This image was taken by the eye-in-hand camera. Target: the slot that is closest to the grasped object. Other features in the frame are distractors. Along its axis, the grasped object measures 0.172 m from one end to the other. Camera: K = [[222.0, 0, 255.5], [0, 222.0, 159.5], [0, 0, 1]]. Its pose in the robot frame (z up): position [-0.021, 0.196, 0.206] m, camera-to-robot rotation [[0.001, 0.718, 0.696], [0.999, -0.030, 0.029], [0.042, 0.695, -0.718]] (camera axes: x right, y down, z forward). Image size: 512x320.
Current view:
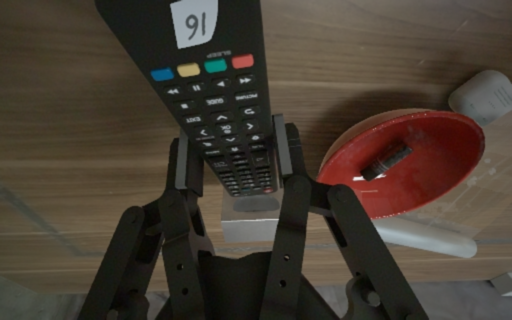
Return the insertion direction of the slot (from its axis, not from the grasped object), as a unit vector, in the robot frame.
[1.00, 0.00, 0.00]

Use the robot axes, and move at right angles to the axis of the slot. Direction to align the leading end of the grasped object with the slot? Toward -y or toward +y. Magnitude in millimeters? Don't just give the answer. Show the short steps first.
Move to the right ≈ 1.9 mm, along [0.00, 1.00, 0.04]
Move away from the viewer ≈ 0.2 mm, along [0.00, 0.04, -1.00]
y: 1.9 × 1.0 + 0.2 × 0.04 = 1.9 mm
Answer: 1.9 mm +y

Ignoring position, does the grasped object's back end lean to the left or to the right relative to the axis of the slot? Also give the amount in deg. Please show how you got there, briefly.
Leading end at x=254, y=189
50 mm back along its center line: x=245, y=163
If it were straight, that would be at x=253, y=149
The difference has a component of 8.3 px to the left
At about 1.32 px/mm, that's 8.3 / 1.32 = 6.3 mm
Its back end leans asin(6.3 / 50) = 7° that way, so its leading end points to the right
Answer: 7° left

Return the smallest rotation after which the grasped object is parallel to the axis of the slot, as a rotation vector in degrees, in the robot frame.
[0, -16, -8]

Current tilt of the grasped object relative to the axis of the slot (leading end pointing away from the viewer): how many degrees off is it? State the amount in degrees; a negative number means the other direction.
16

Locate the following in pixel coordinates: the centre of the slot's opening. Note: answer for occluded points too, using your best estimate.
x=256, y=203

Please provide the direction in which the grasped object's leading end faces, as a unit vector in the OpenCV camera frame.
[0.13, 0.50, 0.86]

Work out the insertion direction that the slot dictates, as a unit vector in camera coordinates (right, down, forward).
[0.00, 0.72, 0.70]

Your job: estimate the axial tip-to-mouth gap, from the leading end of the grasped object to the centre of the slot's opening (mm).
21.7

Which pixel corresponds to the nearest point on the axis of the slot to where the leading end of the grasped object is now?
x=256, y=189

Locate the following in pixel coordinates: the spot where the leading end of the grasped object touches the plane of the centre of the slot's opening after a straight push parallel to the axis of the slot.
x=254, y=203
